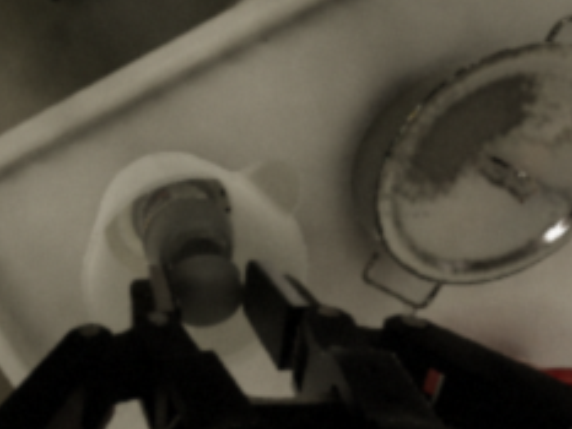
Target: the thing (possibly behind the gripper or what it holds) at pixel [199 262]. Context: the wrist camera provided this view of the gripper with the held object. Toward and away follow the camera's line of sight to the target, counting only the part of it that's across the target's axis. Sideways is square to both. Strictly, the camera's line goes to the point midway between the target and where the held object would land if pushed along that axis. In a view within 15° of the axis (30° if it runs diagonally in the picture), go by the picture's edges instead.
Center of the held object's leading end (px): (201, 286)
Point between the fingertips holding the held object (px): (204, 287)
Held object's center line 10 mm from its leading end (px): (206, 304)
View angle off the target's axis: 25.8°
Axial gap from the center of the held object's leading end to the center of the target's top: 9.2 mm
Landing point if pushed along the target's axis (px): (196, 276)
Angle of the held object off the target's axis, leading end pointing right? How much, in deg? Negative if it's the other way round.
6.3
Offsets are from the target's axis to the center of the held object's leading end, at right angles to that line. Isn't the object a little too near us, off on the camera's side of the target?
No
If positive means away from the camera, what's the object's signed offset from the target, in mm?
+4.6 mm
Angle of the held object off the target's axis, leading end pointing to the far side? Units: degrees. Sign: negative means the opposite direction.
-13.3
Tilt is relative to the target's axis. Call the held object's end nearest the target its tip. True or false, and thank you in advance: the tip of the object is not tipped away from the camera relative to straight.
True
